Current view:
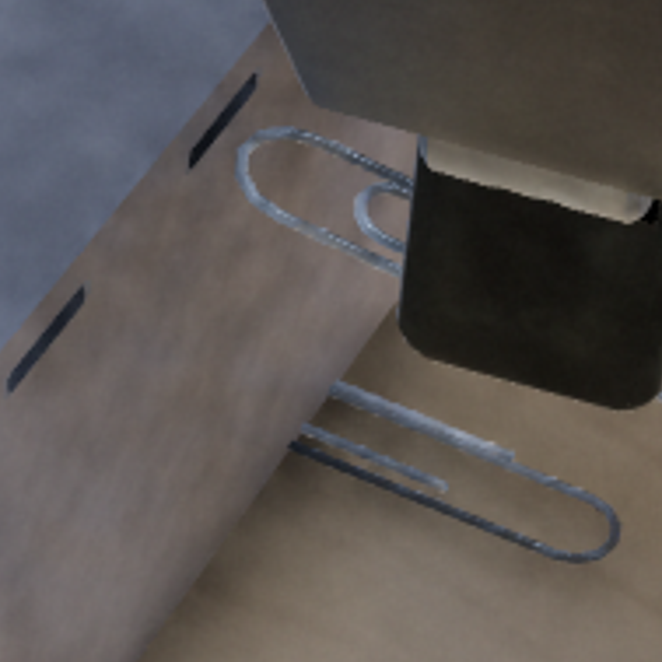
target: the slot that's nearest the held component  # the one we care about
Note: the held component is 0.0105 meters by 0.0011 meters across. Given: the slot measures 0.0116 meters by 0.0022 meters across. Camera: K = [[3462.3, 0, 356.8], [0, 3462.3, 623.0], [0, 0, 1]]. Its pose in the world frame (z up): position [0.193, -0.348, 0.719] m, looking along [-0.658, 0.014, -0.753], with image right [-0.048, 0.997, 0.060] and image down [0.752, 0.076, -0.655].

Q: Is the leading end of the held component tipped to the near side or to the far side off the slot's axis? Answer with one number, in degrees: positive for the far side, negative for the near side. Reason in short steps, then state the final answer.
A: If it were straight, the held component would be seen about 71° from end-on
It's seen about 87° from end-on
Its tail end leans 87 - 71 = 16° to the far side, so its leading end points to the near side
Answer: -16
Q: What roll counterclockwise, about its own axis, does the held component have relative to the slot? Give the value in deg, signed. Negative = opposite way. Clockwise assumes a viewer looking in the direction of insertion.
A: -1
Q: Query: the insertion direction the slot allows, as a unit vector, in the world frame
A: [-0.40, -0.91, 0.00]
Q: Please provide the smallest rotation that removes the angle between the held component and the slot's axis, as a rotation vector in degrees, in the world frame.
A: [13, -6, -8]
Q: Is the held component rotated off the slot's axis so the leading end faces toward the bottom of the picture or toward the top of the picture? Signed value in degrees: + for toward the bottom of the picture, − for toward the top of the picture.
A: -4
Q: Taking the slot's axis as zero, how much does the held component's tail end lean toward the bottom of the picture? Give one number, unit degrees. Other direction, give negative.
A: 4
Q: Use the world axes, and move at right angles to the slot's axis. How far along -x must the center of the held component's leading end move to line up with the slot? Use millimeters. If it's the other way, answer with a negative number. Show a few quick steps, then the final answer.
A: Move toward the bottom of the picture ≈ -1.7 mm, along [0.64, -0.28, -0.72]
Move to the far side ≈ -1.4 mm, along [-0.66, 0.29, -0.70]
x: -1.7 × 0.64 + -1.4 × -0.66 = -0.2 mm
Answer: 0.2
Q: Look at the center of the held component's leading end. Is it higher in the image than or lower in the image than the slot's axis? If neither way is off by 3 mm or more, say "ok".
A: ok
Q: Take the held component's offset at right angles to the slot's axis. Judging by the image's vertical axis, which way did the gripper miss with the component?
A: Down
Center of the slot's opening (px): (223, 119)
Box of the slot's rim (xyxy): [188, 72, 257, 168]
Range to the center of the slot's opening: 28.0 cm
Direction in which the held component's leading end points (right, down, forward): [-0.91, -0.42, -0.03]
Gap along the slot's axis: 1.5 mm
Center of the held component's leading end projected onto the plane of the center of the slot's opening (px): (221, 142)
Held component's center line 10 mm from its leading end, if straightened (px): (348, 191)
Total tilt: 17 degrees
